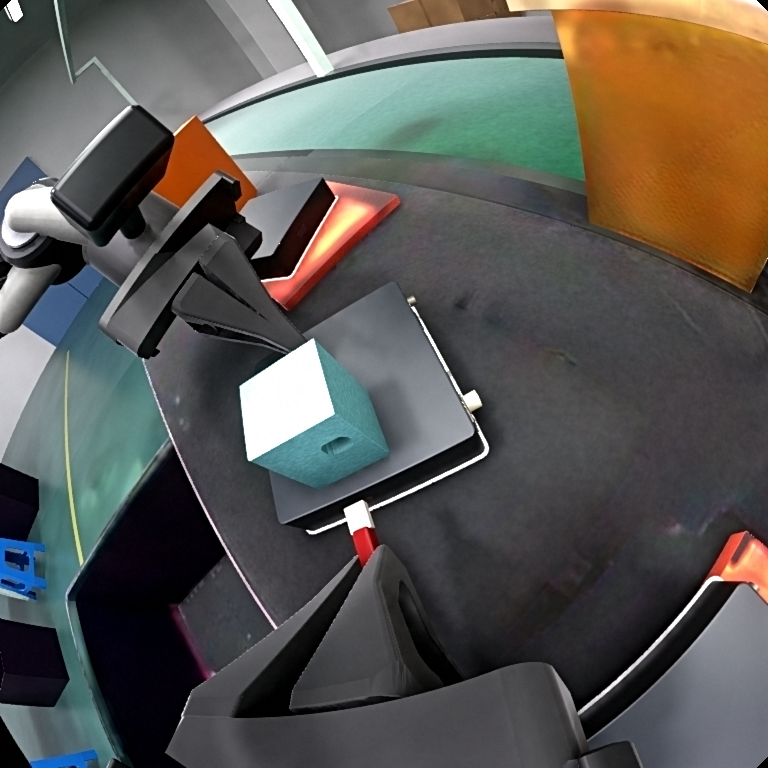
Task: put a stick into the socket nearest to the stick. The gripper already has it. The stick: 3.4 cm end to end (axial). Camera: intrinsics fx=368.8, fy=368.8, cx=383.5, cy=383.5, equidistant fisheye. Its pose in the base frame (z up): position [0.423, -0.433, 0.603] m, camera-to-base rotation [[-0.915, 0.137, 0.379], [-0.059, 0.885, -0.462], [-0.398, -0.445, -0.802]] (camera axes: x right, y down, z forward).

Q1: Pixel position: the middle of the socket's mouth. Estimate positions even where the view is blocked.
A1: (337, 446)

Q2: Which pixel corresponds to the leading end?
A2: (355, 505)

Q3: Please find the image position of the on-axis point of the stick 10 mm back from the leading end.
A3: (363, 530)

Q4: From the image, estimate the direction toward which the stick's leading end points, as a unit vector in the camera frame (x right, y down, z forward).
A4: [-0.30, -0.71, 0.64]

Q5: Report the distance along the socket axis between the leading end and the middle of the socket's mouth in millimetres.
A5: 23.5 mm

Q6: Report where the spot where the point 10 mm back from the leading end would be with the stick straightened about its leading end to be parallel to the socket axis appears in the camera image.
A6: (363, 531)

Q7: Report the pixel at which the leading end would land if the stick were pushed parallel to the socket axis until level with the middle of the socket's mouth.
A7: (338, 450)

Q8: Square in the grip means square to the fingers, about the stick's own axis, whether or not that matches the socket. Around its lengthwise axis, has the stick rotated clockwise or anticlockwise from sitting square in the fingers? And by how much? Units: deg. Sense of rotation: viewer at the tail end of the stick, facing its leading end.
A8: 0°

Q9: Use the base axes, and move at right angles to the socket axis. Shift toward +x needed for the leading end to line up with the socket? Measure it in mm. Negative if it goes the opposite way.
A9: -1.5

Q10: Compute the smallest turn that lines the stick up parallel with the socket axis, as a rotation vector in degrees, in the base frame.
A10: [-4, -2, -1]

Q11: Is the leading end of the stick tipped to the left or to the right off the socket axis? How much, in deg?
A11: 1° right

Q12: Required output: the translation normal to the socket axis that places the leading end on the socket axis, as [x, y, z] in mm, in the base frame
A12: [-1.5, -0.6, 3.6]

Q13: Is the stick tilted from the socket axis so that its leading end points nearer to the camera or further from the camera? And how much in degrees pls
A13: 5° further

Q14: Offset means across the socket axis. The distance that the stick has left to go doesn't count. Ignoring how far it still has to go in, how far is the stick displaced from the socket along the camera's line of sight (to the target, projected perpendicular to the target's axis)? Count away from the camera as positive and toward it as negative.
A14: +3.9 mm

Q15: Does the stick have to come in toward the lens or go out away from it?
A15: in

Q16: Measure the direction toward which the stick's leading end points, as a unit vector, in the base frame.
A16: [0.42, -0.91, -0.08]
